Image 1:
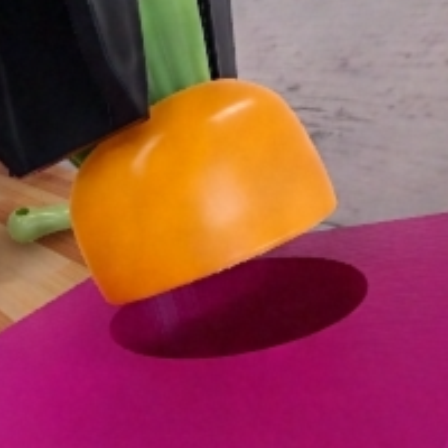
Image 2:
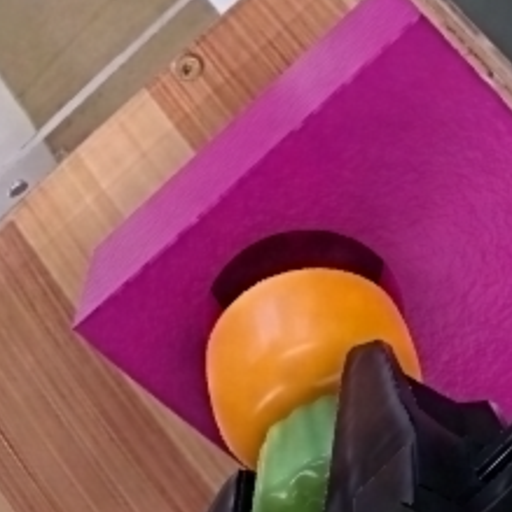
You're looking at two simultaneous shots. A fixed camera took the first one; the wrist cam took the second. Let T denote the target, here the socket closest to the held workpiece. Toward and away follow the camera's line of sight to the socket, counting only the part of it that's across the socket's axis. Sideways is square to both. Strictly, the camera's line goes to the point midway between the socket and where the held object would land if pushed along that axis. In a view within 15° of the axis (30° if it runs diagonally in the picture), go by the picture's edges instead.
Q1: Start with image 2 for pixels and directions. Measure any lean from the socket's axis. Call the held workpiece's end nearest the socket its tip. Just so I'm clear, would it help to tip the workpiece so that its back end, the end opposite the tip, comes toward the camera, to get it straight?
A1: Yes
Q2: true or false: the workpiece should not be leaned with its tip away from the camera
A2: false
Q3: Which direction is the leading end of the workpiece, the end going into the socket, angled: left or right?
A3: left
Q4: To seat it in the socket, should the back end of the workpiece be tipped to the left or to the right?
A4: left
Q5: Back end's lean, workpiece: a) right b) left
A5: a
